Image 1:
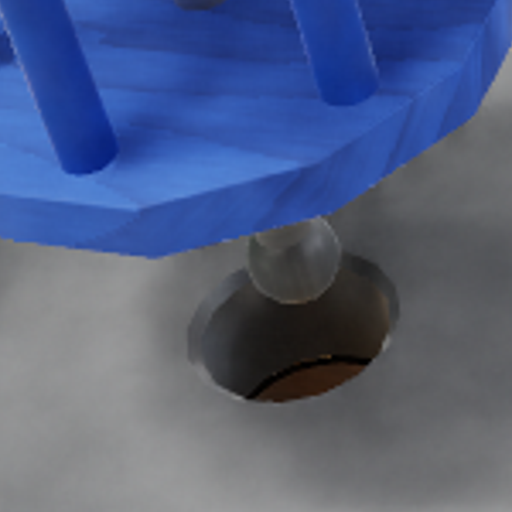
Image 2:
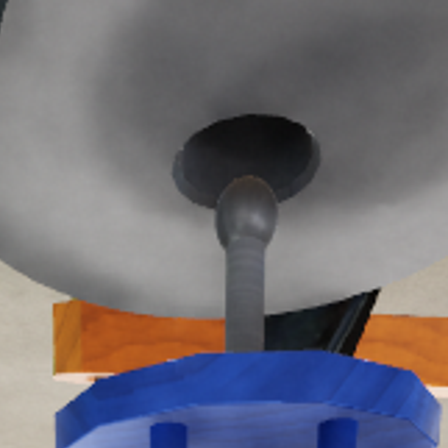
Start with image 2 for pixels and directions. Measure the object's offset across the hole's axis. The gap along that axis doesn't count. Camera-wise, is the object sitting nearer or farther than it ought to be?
nearer

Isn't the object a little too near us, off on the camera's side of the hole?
Yes

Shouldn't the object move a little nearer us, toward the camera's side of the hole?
No

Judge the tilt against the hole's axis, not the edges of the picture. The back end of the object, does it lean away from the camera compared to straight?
Yes
